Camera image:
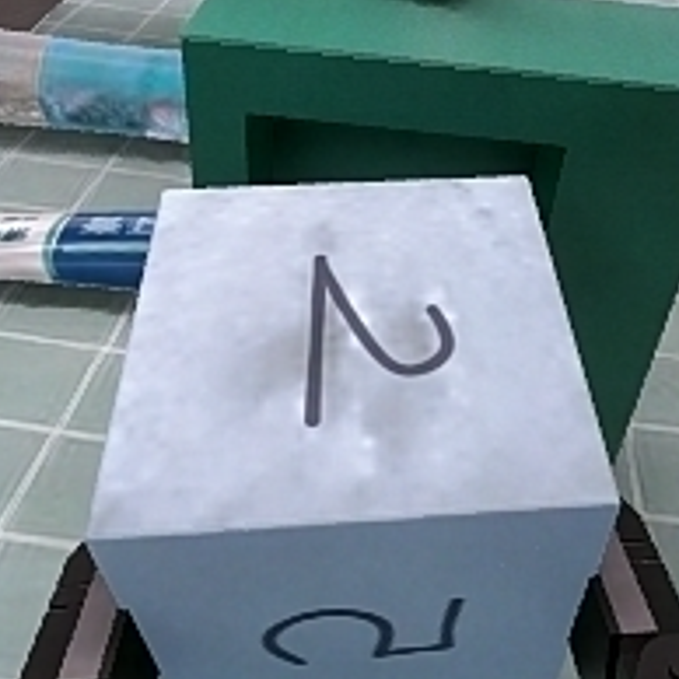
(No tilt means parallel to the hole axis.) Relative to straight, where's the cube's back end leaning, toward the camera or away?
It's leaning away from the camera.
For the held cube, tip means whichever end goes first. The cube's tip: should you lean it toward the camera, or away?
away
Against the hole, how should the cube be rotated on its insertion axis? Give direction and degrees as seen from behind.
Clockwise 5°
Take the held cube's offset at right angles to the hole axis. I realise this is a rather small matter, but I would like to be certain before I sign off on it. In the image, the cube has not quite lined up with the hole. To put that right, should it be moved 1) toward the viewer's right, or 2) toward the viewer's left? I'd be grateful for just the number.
1
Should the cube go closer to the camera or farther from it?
Farther
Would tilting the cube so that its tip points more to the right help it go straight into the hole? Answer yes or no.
yes
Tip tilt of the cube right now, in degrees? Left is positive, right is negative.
+8°
